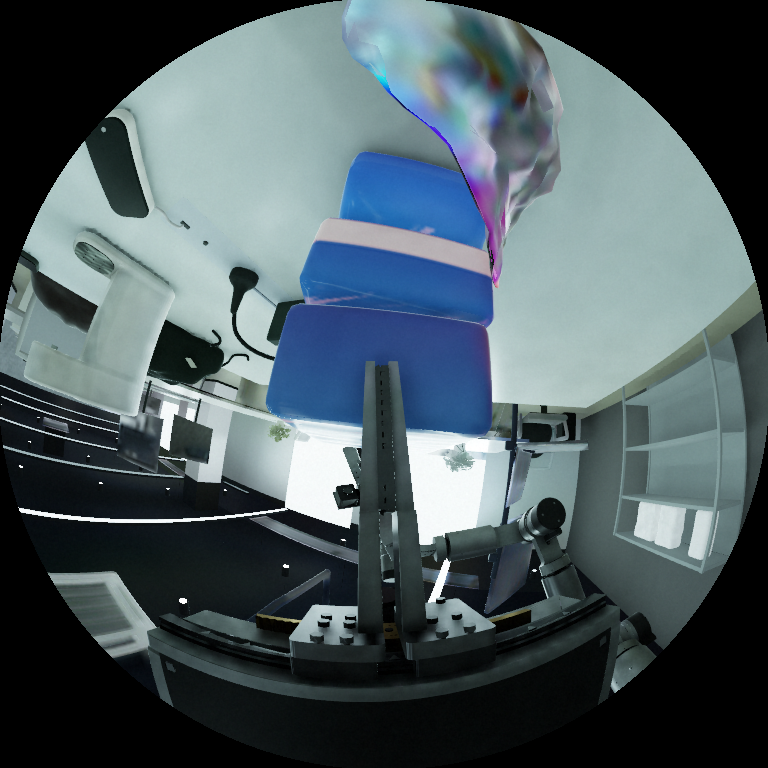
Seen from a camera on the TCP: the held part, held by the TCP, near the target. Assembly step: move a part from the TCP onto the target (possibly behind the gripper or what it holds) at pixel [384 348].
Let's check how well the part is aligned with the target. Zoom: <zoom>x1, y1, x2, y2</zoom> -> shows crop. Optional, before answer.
<zoom>220, 160, 560, 500</zoom>
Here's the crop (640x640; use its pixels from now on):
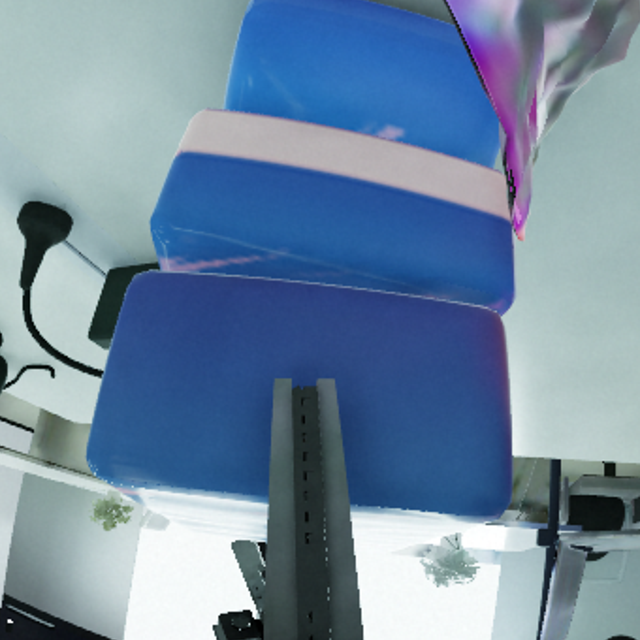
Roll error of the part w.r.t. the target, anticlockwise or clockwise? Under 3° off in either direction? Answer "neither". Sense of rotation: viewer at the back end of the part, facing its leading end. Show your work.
Across its leading end, its midline runs from (181, 368) to (432, 395)
Matched to the target, that would run from (180, 364) to (429, 398)
So it's rolled about 4° anticlockwise
=> Anticlockwise
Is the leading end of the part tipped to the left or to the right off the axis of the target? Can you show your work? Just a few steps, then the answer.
Leading end at (307, 380)
10 mm back along its center line: (304, 406)
If it were straight, that would be at (303, 406)
The difference has a component of 1.4 px to the right
At about 2.73 px/mm, that's 1.4 / 2.73 = 0.5 mm
Its back end leans asin(0.5 / 10) = 3° that way, so its leading end points to the left
=> Left
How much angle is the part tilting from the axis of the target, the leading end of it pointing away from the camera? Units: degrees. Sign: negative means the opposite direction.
+4
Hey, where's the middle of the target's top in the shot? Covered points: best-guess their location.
(309, 355)
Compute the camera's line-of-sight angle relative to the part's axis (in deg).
67°
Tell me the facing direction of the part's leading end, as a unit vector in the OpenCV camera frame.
[0.09, -0.95, 0.31]
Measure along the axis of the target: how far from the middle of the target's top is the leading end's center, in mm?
10.6 mm
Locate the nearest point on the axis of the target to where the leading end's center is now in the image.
(305, 381)
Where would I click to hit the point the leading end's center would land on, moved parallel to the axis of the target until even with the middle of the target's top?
(311, 355)
